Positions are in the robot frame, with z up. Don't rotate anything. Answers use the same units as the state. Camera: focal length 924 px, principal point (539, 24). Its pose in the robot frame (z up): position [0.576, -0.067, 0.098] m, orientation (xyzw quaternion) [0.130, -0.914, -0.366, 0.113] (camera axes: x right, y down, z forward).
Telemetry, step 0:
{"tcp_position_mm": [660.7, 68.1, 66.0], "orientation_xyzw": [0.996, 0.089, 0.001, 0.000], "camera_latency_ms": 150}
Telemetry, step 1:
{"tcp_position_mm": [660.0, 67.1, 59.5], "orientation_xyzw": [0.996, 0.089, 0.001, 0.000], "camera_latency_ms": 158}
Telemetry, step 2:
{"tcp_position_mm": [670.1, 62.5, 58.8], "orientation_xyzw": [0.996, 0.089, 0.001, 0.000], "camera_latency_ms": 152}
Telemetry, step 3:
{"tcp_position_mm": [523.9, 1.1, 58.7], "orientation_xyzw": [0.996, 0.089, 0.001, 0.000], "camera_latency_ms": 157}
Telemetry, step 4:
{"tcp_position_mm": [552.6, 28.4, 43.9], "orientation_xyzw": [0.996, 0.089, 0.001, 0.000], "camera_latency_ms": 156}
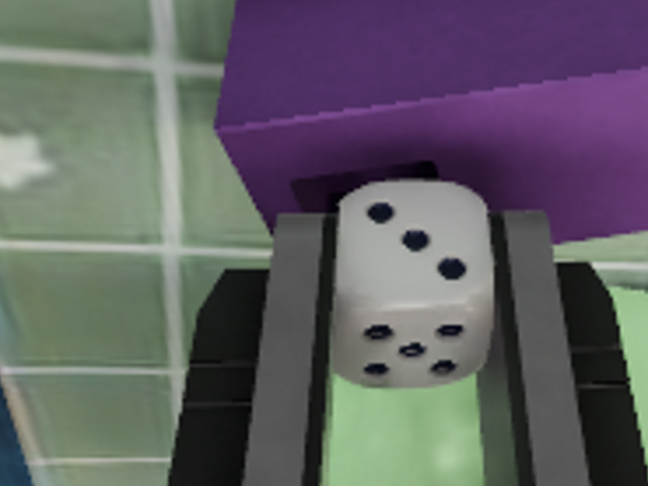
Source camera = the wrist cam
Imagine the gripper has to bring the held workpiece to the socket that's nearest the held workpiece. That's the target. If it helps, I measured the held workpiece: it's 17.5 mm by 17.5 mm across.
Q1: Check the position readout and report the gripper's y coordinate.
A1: 28.4 mm
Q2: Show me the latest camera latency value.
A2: 156 ms
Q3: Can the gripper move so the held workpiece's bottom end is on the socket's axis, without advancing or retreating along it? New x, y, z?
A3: [555.7, 33.6, 43.9]
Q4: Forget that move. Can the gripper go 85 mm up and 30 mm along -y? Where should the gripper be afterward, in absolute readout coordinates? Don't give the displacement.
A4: [552.6, -1.6, 128.9]
